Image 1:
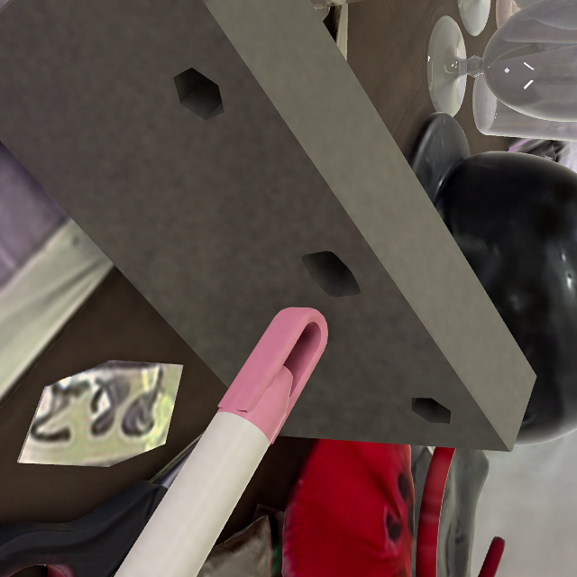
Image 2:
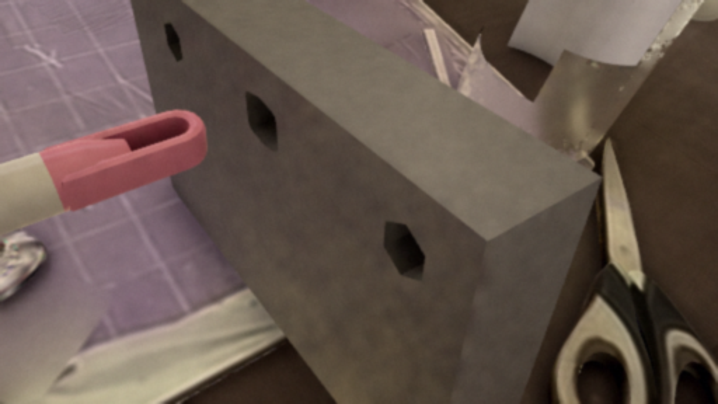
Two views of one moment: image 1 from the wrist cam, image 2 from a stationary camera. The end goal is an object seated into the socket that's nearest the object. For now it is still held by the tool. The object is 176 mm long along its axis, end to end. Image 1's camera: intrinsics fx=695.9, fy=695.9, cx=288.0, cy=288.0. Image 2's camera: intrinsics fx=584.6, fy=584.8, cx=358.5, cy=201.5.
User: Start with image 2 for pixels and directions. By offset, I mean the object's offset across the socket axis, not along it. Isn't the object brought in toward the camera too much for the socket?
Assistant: Yes

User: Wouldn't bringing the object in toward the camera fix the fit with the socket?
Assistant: No

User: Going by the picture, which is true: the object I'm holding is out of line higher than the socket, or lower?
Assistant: higher
